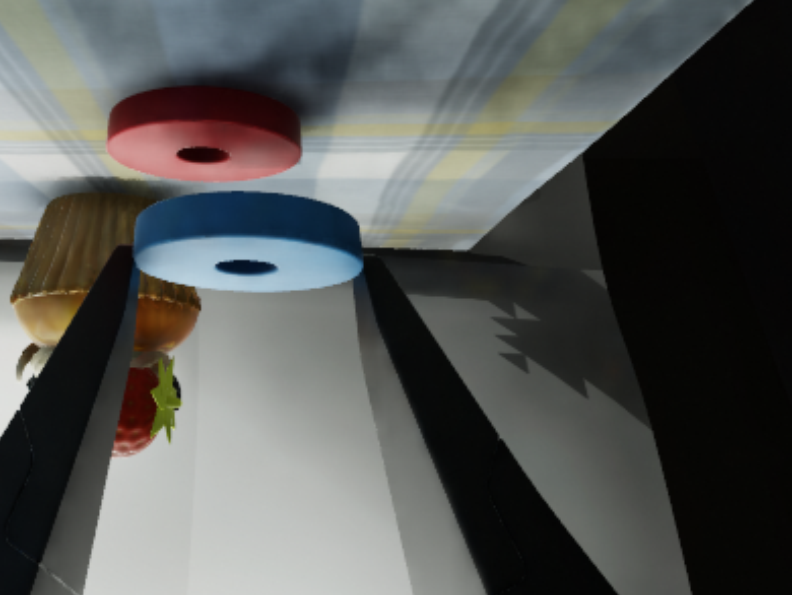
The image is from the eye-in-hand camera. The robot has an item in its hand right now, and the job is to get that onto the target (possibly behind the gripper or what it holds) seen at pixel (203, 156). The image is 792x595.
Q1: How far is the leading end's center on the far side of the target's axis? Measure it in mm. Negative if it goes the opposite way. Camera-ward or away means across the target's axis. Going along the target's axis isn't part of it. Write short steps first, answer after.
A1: Leading end at [245, 226], target at [203, 156]
Gap along the axis ≈ 16.7 mm
Pushed straight on, it lands at [245, 145]
Its miss has a component of 12.0 px nearer to the camera
Scale that way ≈ 1.43 px/mm
Offset = 12.0 / 1.43 = 8.4 mm
Answer: -8.4
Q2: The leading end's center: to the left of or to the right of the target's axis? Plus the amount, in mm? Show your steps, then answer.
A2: Leading end at [245, 226], target at [203, 156]
Gap along the axis ≈ 16.7 mm
Pushed straight on, it lands at [245, 145]
Its miss has a component of 42.2 px to the right
Scale that way ≈ 4.58 px/mm
Offset = 42.2 / 4.58 = 9.2 mm
Answer: 9.2 mm right
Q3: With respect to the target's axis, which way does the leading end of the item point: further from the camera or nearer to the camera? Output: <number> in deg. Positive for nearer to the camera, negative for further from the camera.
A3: -4
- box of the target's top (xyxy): [105, 121, 302, 183]
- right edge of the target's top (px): [302, 159]
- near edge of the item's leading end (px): [250, 189]
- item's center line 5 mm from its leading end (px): [246, 252]
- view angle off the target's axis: 73°
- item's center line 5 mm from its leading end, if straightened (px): [245, 253]
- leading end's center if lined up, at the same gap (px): [200, 233]
